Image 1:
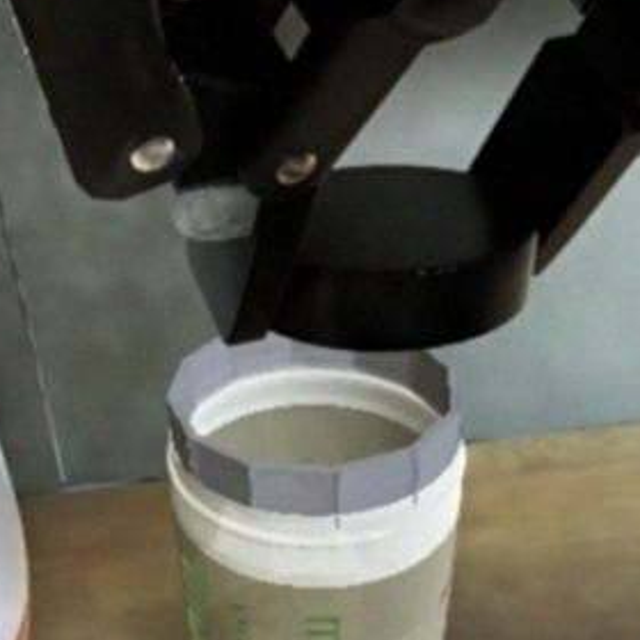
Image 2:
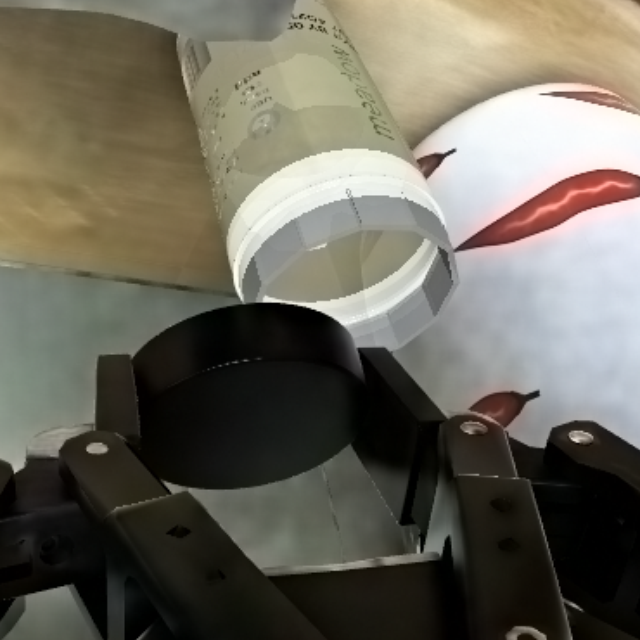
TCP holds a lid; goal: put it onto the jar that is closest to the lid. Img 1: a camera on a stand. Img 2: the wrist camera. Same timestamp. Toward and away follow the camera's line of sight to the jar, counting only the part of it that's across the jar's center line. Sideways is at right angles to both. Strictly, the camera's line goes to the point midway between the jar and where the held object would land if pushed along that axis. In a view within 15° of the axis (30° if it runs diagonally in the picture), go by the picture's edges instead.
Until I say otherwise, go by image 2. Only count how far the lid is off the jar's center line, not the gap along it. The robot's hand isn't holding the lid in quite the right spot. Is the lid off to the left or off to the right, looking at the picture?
It's off to the left.

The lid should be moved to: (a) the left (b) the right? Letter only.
b

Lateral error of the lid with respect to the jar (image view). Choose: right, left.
Left

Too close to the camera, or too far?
Too far.

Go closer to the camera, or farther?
Closer.
